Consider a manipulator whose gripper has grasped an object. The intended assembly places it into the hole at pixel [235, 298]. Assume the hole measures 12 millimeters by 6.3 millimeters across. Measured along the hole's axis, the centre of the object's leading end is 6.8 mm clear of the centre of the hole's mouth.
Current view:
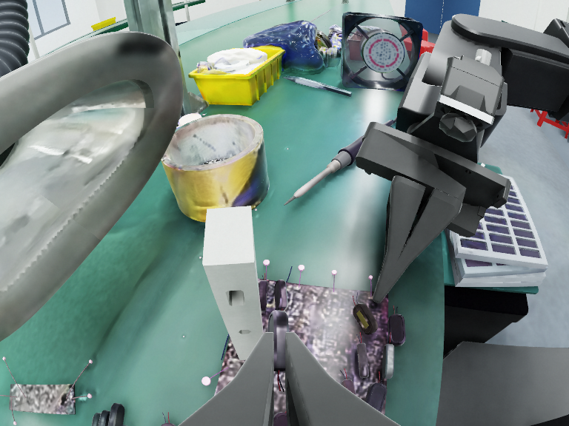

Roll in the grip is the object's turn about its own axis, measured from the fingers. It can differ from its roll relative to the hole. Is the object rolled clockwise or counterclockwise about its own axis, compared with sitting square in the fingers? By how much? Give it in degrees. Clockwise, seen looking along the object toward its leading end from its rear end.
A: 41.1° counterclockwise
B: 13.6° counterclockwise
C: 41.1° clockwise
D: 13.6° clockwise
D

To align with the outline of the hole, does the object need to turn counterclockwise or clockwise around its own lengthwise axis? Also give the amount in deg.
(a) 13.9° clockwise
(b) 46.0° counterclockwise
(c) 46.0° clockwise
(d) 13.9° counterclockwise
d

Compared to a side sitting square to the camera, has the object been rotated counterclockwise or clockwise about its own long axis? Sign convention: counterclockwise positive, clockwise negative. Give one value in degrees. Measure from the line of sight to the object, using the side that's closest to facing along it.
-14.5

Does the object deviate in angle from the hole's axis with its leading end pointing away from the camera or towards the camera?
Towards

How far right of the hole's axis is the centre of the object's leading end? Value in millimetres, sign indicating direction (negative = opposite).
14.6

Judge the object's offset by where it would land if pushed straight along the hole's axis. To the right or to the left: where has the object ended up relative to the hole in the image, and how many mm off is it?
To the right, 14.6 mm

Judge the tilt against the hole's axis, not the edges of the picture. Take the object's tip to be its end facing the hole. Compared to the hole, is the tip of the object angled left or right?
Right.

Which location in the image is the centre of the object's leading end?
(277, 311)

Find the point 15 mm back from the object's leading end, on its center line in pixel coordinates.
(278, 352)

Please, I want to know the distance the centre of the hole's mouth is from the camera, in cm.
10.9 cm

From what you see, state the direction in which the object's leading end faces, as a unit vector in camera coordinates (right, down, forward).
[-0.02, -0.77, 0.63]

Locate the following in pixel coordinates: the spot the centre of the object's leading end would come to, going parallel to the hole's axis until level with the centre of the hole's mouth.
(275, 295)

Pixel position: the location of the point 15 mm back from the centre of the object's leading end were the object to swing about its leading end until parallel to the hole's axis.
(282, 351)
